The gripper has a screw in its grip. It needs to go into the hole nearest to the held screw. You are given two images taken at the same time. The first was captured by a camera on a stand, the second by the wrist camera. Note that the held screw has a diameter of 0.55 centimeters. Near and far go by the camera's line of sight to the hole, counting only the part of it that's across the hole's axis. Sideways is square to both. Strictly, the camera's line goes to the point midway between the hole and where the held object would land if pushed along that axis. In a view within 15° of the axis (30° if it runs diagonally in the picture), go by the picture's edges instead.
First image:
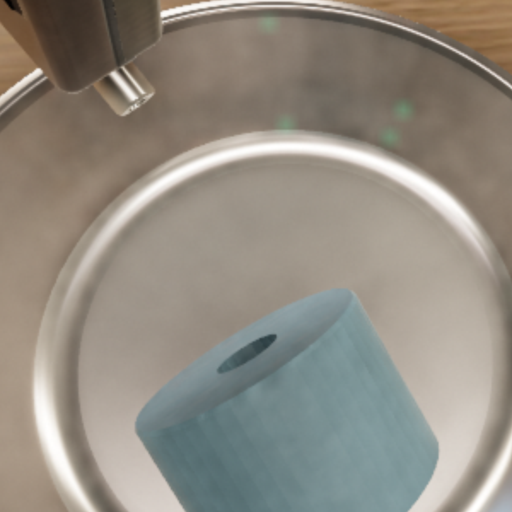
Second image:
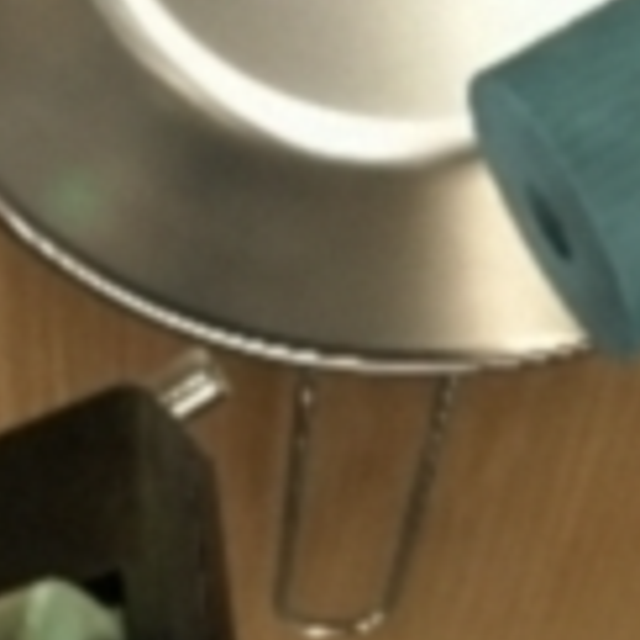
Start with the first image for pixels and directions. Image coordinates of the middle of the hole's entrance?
(247, 353)

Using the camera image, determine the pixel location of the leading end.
(138, 104)

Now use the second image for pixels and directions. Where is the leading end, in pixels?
(213, 371)

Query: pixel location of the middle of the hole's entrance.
(547, 221)

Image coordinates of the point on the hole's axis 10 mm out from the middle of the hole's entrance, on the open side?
(458, 272)

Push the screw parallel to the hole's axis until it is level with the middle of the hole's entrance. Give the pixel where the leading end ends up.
(539, 193)

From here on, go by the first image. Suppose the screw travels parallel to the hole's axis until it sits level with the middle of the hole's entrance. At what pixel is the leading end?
(273, 336)

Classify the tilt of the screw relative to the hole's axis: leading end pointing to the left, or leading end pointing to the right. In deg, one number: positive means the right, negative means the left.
9

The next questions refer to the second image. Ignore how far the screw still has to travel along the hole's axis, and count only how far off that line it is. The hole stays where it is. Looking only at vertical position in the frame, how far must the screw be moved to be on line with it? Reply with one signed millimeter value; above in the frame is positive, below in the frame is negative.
-2.7 mm

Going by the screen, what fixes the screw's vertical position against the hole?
Bring it lower
